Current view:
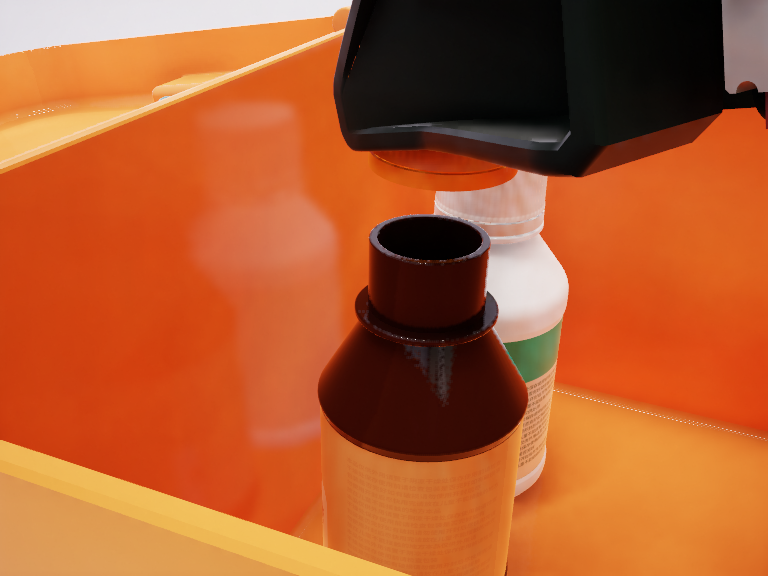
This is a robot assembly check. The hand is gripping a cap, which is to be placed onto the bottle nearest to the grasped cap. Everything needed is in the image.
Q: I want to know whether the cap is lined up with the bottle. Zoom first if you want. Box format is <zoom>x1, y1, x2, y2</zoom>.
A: <zoom>270, 40, 560, 330</zoom>
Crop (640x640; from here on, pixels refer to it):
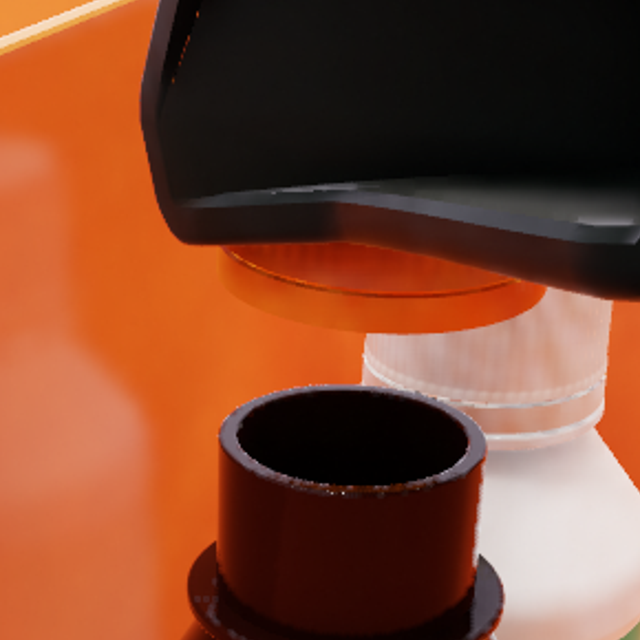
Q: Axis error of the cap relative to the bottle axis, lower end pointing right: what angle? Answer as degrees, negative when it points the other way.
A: 0
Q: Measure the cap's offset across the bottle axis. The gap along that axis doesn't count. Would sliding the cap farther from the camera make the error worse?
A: Yes
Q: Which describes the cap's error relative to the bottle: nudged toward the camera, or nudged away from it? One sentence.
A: It's nudged away from the camera.
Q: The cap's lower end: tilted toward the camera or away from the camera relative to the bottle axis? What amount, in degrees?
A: 1° away
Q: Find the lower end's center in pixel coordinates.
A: (381, 274)
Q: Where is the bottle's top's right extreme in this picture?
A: (488, 441)
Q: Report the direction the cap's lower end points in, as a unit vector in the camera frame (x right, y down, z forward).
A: [-0.03, 0.88, 0.48]
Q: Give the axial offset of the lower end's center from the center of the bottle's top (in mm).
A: 13.1
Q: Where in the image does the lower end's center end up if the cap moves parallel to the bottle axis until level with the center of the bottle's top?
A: (373, 410)
